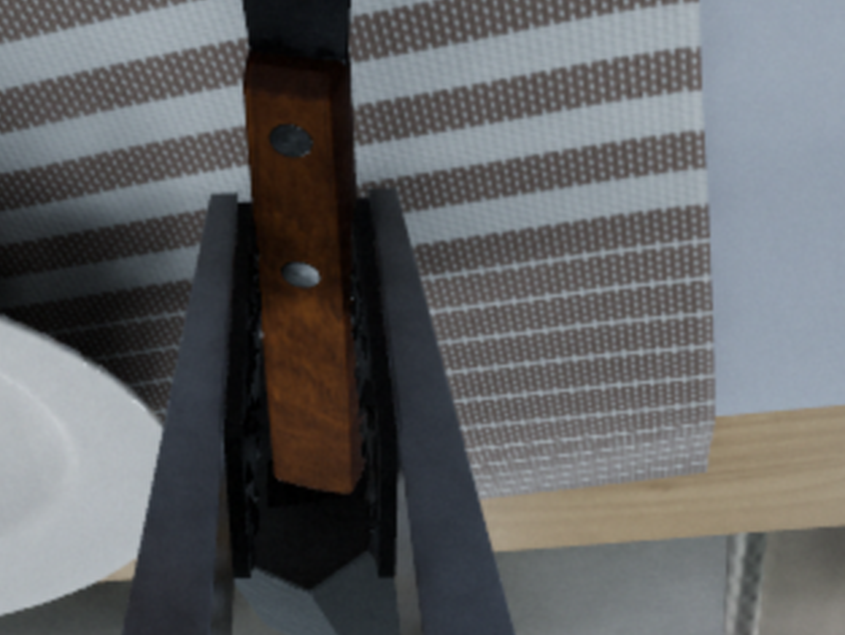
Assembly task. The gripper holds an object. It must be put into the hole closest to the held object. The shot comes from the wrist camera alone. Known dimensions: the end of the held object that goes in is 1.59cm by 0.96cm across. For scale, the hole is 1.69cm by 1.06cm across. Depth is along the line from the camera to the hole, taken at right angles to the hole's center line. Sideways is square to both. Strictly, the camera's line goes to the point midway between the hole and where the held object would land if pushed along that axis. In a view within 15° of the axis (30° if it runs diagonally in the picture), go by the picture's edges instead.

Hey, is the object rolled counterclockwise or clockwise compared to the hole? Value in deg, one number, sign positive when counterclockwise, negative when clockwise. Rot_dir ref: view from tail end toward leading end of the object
-12
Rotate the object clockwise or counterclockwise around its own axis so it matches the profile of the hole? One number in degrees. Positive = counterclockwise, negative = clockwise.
12
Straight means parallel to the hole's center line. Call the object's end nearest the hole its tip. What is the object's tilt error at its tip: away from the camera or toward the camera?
The tip is off by 7° away from the camera.
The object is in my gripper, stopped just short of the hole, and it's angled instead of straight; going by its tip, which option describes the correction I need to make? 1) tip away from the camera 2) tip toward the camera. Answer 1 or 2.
2
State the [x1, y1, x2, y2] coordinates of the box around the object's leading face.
[277, 441, 364, 497]
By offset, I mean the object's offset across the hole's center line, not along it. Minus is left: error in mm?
2.8 mm
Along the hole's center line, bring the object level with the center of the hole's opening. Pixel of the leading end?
(329, 483)
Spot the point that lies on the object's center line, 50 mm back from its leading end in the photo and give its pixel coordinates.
(311, 296)
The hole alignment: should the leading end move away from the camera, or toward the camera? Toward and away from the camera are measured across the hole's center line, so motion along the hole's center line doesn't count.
away
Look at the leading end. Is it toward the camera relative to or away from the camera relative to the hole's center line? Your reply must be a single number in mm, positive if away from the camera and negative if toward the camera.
-3.4
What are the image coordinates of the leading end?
(321, 469)
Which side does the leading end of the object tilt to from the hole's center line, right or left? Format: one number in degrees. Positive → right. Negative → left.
-14
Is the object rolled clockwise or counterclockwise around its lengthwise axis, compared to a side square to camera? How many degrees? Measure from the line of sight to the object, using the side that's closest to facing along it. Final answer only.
clockwise, 14°
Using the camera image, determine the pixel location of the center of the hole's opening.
(309, 477)
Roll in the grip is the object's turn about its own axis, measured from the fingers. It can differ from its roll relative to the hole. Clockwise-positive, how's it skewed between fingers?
+13°
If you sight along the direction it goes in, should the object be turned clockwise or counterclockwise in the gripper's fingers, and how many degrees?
Counterclockwise, 13 degrees
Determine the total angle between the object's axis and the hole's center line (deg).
16°
